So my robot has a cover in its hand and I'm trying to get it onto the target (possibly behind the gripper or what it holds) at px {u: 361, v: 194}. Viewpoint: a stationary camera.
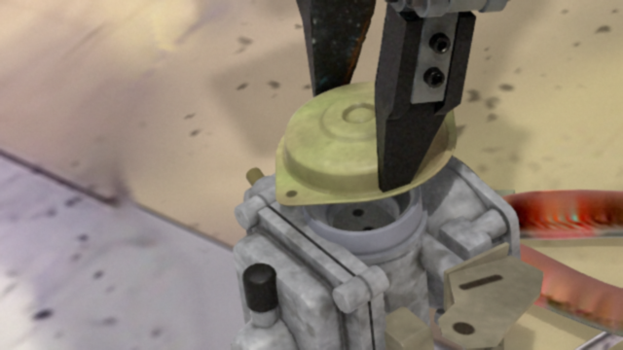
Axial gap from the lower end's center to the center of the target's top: 10 mm

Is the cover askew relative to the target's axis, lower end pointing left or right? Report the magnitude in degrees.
4 deg right

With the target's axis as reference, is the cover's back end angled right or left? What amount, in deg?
4 deg left
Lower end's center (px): (365, 147)

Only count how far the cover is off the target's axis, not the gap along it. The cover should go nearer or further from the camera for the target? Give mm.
Nearer, 9 mm.

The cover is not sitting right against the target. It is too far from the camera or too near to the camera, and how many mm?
Too far from the camera, by 9 mm.
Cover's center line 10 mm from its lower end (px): (360, 118)

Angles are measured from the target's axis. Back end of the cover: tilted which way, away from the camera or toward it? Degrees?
Away from the camera, 4°

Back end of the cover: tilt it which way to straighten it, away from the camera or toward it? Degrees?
Toward the camera, 4°
